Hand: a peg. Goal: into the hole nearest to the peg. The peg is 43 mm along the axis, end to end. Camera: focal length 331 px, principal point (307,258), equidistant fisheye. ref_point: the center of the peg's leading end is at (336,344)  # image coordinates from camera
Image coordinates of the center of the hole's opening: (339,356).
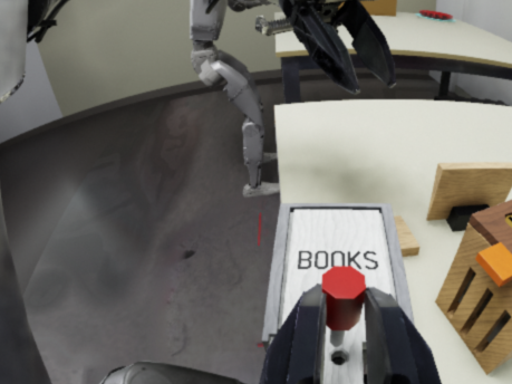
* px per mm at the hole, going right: 2.2
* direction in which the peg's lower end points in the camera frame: [0.00, 0.71, 0.71]
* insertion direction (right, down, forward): [0.04, 0.66, 0.75]
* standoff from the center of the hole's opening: 7 mm
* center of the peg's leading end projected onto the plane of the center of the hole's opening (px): (335,351)
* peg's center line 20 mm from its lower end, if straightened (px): (337,322)
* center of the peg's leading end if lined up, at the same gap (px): (339,350)
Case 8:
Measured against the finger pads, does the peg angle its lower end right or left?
left
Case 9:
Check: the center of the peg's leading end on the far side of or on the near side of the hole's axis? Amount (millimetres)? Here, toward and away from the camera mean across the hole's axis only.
3 mm to the far side
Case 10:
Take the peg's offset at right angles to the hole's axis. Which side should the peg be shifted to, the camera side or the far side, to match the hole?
The camera side, 3 mm.
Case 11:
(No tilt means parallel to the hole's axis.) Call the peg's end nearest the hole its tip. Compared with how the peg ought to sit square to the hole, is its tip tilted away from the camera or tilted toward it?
Toward it
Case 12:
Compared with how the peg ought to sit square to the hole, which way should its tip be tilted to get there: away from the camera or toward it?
Away from the camera
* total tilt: 4°
